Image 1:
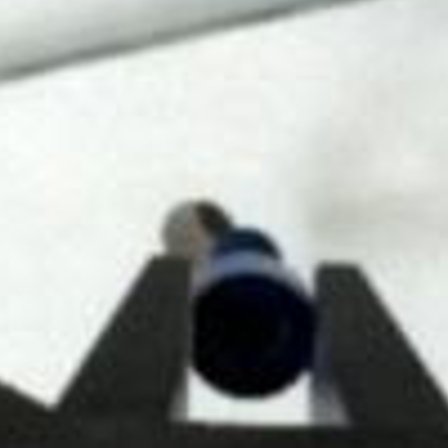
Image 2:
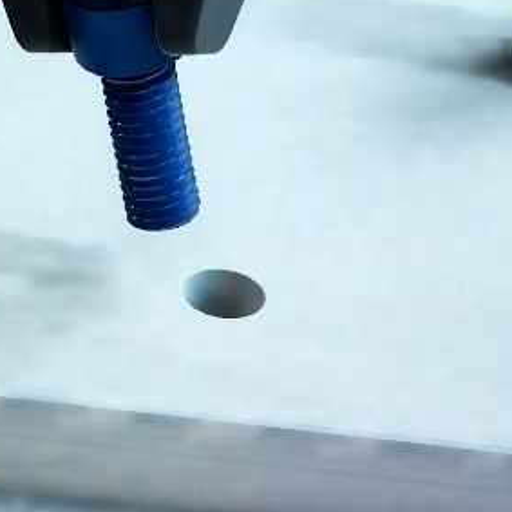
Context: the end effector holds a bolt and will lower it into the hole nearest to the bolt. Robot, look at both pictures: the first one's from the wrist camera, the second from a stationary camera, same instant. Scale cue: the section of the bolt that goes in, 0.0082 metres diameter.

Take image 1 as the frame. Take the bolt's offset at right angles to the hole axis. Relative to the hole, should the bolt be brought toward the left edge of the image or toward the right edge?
It should be brought toward the left edge.

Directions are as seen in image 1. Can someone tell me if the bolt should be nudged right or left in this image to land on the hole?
It should be nudged left.

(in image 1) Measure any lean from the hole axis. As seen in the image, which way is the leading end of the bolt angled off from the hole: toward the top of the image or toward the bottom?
bottom

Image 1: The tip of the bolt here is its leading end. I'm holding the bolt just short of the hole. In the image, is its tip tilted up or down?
Down

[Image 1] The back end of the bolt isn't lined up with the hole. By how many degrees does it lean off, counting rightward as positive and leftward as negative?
+16°
